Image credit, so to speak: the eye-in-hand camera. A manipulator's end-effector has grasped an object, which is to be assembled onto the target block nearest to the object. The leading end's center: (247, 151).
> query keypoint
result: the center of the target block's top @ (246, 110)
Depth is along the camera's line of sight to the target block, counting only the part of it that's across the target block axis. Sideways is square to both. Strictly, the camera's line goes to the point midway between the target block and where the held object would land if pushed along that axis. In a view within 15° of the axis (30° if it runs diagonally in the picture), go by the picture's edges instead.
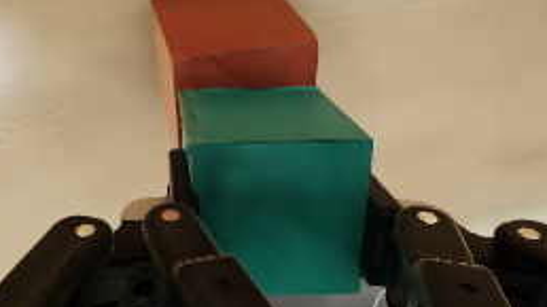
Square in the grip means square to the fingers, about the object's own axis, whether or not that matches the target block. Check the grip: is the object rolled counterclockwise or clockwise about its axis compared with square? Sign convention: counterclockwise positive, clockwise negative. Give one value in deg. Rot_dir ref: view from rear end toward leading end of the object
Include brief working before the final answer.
Across its leading end, its midline runs from (180, 153) to (315, 149)
Square in the fingers, that would run from (180, 151) to (315, 151)
So it's rolled about 2° counterclockwise
=> 2
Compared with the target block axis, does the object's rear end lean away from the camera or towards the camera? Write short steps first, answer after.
If it were straight, the object would be seen about 44° from end-on
It's seen about 25° from end-on
Its rear end leans 44 - 25 = 19° towards the camera, so its leading end points away from the camera
=> towards
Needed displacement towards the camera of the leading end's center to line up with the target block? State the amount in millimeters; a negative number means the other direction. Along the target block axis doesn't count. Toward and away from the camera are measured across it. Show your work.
Leading end at (247, 151), target block at (246, 110)
Gap along the axis ≈ 14.1 mm
Pushed straight on, it lands at (236, 125)
Its miss has a component of 10.0 px away from the camera
Scale that way ≈ 2.16 px/mm
Offset = 10.0 / 2.16 = 4.6 mm
=> 4.6
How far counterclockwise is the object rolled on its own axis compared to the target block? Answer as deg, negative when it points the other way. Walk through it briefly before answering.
Across its leading end, its midline runs from (180, 153) to (315, 149)
Matched to the target block, that would run from (180, 158) to (315, 144)
So it's rolled about 5° clockwise
=> -5
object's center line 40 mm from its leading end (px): (274, 211)
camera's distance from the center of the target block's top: 19.0 cm
